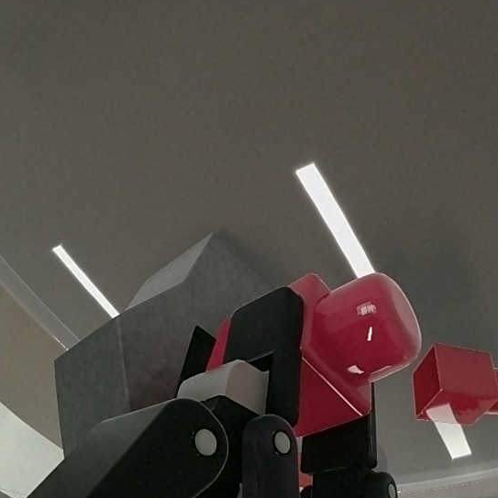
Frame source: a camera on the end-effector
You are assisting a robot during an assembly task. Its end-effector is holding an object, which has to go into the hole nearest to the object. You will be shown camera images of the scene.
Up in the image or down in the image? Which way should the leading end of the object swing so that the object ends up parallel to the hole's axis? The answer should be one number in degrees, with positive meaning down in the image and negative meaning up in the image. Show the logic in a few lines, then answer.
Leading end at (244, 384)
50 mm back along its center line: (382, 322)
If it were straight, that would be at (383, 329)
The difference has a component of 6.9 px up in the image
At about 3.79 px/mm, that's 6.9 / 3.79 = 1.8 mm
Its tail end leans asin(1.8 / 50) = 2° that way, so its leading end points down in the image
Answer: -2
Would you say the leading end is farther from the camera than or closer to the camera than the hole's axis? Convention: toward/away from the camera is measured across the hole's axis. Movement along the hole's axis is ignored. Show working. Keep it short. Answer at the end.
Leading end at (244, 384), hole at (220, 387)
Gap along the axis ≈ 15.3 mm
Pushed straight in, it lands at (213, 395)
Its miss has a component of 9.8 px closer to the camera
Scale that way ≈ 1.99 px/mm
Offset = 9.8 / 1.99 = 4.9 mm
Answer: Closer
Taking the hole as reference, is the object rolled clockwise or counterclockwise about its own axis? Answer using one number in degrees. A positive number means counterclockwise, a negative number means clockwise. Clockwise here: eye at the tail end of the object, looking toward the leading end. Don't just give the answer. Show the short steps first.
Across its leading end, its midline runs from (210, 354) to (275, 409)
Matched to the hole, that would run from (209, 359) to (276, 405)
So it's rolled about 7° clockwise
Answer: -7
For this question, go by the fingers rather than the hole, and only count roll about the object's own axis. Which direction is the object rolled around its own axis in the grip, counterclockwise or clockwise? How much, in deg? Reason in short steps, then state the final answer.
Across its leading end, its midline runs from (210, 354) to (275, 409)
Square in the fingers, that would run from (208, 361) to (276, 402)
So it's rolled about 10° clockwise
Answer: 10° clockwise
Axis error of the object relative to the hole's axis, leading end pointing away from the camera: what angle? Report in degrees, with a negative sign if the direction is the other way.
-2
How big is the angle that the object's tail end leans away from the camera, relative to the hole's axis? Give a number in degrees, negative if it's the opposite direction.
2
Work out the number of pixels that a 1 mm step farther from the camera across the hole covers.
1.9
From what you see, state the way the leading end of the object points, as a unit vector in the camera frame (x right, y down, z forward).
[-0.76, 0.46, 0.46]
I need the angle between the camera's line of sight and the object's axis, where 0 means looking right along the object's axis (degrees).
52
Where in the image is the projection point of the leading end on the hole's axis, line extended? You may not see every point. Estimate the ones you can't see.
(252, 376)
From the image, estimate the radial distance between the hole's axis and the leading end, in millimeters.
5.2
